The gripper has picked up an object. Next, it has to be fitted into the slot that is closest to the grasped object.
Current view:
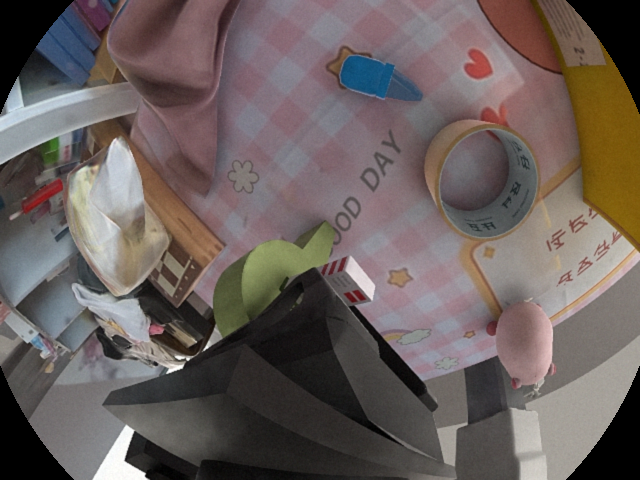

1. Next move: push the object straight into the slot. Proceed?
Not yet. Swing the object's rear end 5 degrees toward the top of the picture and 6 degrees away from the viewer, pivoting on its leading end. Turn it 5 degrees clockwise, as seen from its rear end. Then slide it straight in.
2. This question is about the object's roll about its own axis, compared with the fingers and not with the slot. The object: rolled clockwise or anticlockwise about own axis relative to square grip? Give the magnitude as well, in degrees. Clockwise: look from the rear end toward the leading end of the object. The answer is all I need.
5 degrees anticlockwise
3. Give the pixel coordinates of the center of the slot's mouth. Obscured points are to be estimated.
[297, 297]
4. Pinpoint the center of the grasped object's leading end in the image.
[299, 296]
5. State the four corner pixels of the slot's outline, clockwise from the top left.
[286, 275], [313, 304], [307, 318], [278, 289]
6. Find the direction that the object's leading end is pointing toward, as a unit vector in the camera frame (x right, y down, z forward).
[-0.73, 0.33, 0.60]
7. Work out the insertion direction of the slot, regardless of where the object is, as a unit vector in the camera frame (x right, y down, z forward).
[-0.75, 0.43, 0.50]
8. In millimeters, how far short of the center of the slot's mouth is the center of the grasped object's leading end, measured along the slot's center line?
2.8 mm
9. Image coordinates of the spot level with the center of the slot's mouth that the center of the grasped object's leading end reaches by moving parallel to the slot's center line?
[296, 297]
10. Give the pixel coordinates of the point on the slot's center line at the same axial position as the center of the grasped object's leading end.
[300, 296]
